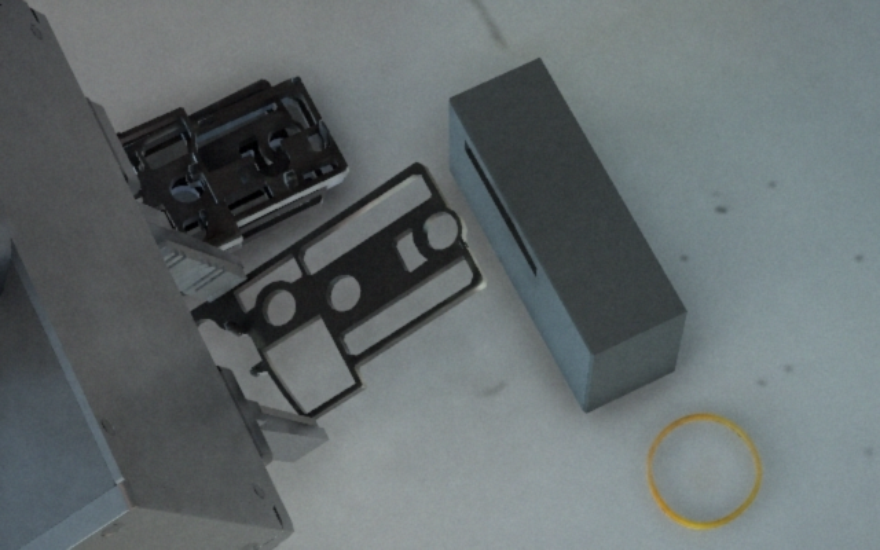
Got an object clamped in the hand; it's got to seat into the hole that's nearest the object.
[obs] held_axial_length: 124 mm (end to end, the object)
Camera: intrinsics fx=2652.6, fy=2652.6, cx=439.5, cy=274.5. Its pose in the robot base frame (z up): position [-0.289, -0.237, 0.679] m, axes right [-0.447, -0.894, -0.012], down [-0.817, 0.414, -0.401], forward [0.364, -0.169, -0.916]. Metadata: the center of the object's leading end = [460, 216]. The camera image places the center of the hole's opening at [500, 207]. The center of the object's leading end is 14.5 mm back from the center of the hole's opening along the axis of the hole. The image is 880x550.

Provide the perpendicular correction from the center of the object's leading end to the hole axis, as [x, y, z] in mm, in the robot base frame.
[5.3, 0.0, -18.1]
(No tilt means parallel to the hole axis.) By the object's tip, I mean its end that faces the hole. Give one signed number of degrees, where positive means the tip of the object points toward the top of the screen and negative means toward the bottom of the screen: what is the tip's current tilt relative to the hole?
8.2
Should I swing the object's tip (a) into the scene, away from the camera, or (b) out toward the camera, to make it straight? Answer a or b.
a
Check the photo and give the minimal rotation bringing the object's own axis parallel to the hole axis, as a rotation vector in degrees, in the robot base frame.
[24, 0, 1]
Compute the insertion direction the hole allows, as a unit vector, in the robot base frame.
[0.00, -1.00, 0.00]
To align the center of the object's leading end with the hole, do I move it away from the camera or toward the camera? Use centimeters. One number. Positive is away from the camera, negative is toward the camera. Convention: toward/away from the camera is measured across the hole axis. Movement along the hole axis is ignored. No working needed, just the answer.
1.9
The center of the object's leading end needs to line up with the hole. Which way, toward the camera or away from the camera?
Away
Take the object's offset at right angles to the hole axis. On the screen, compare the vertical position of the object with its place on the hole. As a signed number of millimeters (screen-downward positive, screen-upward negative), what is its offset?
-2 mm
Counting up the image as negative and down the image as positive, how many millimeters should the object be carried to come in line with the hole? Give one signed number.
+2 mm
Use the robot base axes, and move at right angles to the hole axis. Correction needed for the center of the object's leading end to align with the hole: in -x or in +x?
+x
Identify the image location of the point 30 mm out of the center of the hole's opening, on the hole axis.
[399, 253]
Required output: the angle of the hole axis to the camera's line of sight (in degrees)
78.4 deg
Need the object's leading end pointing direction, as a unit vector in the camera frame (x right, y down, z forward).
[0.82, -0.53, -0.22]
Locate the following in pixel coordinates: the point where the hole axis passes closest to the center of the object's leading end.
[452, 229]
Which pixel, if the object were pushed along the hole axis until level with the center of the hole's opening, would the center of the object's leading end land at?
[510, 194]
